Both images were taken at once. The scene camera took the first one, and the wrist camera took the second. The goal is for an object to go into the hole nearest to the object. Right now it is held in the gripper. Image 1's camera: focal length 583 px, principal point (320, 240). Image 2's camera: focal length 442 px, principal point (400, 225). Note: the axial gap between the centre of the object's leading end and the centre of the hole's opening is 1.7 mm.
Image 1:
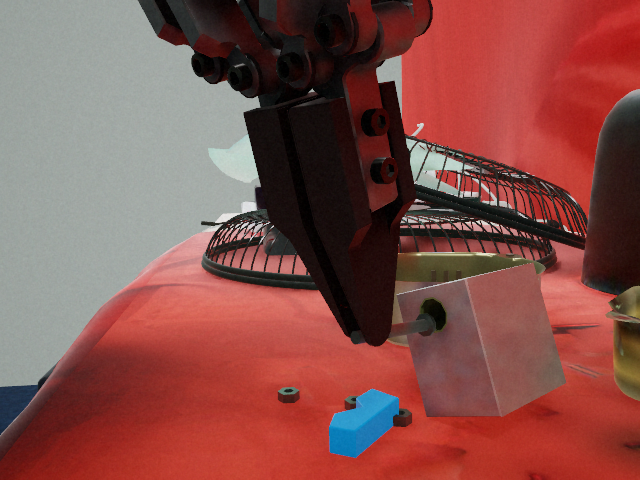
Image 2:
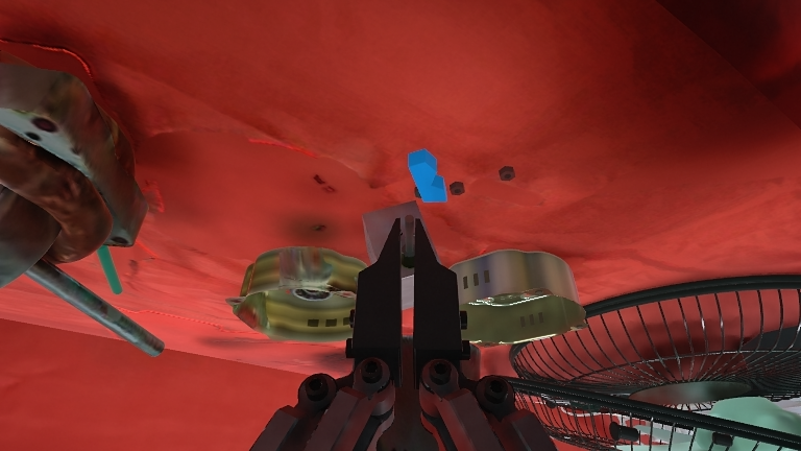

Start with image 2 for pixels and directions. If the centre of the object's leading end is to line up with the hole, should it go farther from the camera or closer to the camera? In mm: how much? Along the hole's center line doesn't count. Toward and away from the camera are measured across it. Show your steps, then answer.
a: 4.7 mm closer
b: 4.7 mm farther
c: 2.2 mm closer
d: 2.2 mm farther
Image 2: leading end at (409, 252), hole at (409, 258)
Image 1: leading end at (429, 324), hole at (433, 315)
Let g be the gap along the axis, d the offset away from image 2's camera, and s the offset to the right in image 2
s ≈ -0.3 mm
In image 2 it looks 2.7 mm out along the axis: 0.48 g + 0.88 d = 2.7
In image 1 it looks 2.1 mm across the axis (down is positive): 0.92 d - 0.4 s = 2.1
Solving: g = 1.7 mm, d = 2.2 mm
So: c
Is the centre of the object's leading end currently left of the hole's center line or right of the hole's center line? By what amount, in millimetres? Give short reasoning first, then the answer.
Leading end at (409, 252), hole at (409, 258)
Gap along the axis ≈ 1.7 mm
Pushed straight in, it lands at (409, 254)
Its miss has a component of 0.7 px left
Scale that way ≈ 2.39 px/mm
Offset = 0.7 / 2.39 = 0.3 mm
So: left, 0.3 mm
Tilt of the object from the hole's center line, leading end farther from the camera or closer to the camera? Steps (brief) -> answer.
If it were straight, the object would be seen about 29° from end-on
It's seen about 25° from end-on
Its tail end leans 29 - 25 = 4° closer to the camera, so its leading end points farther from the camera
So: farther
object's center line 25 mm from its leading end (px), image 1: (366, 335)
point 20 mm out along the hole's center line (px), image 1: (383, 329)
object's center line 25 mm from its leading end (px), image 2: (409, 223)
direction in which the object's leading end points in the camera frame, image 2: [0.02, 0.47, 0.88]
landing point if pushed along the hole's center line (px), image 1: (433, 322)
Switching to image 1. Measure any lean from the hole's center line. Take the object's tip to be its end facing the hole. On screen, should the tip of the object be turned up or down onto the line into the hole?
up
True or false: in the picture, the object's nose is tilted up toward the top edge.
False
